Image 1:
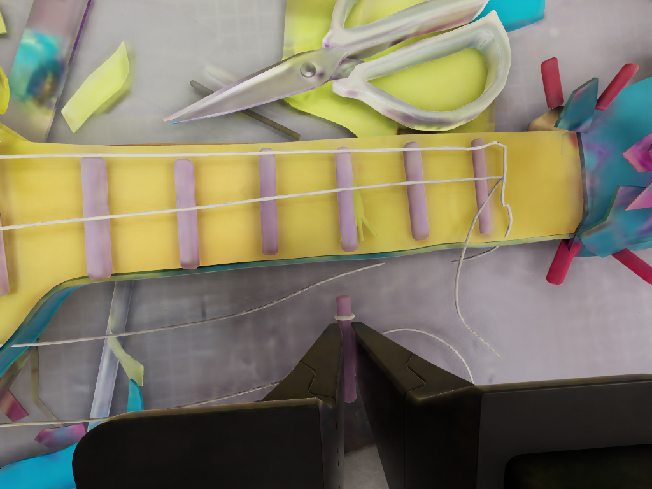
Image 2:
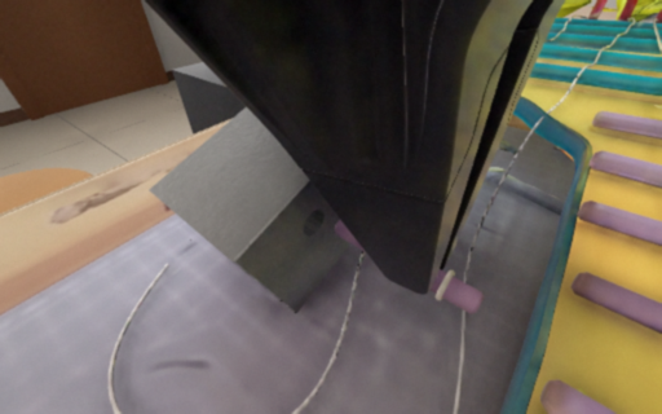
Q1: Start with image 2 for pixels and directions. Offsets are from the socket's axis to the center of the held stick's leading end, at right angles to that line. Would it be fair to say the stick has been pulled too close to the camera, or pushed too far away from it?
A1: pushed
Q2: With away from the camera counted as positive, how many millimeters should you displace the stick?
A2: -6.0 mm
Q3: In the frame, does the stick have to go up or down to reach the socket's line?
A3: It has to go down in the frame.
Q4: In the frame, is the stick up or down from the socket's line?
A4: It's up from the line in the frame.
